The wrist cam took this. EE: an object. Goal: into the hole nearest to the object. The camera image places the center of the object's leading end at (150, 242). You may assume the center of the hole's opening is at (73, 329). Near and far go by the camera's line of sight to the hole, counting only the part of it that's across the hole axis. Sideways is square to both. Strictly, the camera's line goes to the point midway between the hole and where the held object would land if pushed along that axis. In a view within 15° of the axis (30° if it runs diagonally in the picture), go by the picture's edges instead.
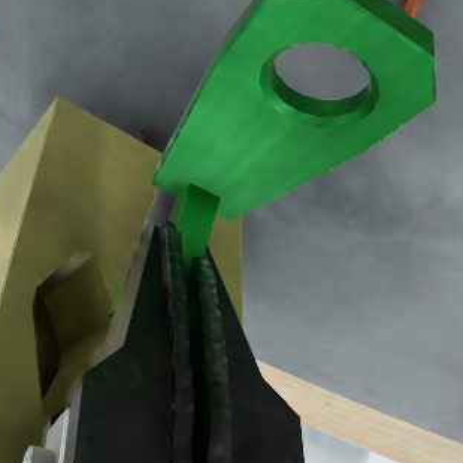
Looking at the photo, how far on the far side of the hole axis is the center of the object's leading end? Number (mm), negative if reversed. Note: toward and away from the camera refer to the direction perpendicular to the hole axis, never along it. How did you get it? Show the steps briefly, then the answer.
Leading end at (150, 242), hole at (73, 329)
Gap along the axis ≈ 10.6 mm
Pushed straight in, it lands at (122, 263)
Its miss has a component of 78.2 px further from the camera
Scale that way ≈ 3.77 px/mm
Offset = 78.2 / 3.77 = 20.7 mm
Answer: 20.7

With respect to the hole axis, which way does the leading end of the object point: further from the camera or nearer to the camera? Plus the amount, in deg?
further, 19°

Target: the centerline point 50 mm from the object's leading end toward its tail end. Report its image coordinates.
(279, 129)

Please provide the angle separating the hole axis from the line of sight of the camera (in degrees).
34°

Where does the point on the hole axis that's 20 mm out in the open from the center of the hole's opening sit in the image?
(129, 292)

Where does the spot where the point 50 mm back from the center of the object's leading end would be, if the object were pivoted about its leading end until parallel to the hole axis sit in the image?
(335, 97)

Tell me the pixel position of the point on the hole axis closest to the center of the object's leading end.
(101, 311)
